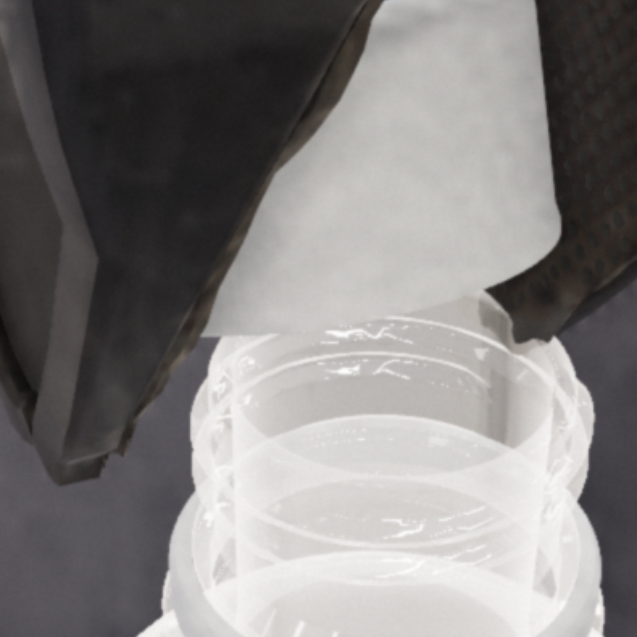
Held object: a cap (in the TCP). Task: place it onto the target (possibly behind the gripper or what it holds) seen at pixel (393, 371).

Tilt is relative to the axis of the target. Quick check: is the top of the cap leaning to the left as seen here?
Yes.
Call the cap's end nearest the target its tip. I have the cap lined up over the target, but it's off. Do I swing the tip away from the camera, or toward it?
Away from the camera.
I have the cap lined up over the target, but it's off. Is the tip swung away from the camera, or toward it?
Toward the camera.
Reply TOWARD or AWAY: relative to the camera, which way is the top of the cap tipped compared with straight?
AWAY
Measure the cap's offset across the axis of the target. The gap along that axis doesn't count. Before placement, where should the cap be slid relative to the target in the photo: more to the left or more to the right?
It should be slid more to the right.
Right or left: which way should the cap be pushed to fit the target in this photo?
It should be pushed to the right.
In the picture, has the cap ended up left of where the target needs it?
Yes
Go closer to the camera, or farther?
Closer.
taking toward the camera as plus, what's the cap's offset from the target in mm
-1.3 mm
